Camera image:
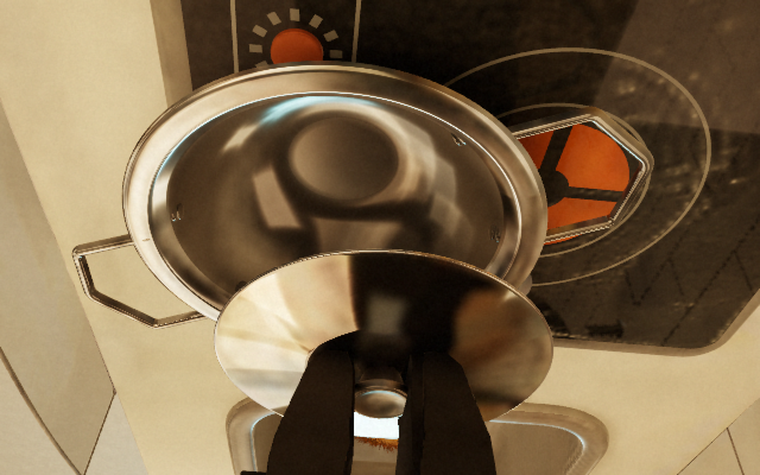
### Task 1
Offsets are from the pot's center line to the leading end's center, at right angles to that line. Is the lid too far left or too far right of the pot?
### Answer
right
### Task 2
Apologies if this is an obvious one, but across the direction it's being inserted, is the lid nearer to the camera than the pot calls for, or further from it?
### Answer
further
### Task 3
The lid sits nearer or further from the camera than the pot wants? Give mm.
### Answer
Further, 19.2 mm.
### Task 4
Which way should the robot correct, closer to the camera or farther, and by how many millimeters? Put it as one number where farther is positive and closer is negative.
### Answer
-19.2 mm
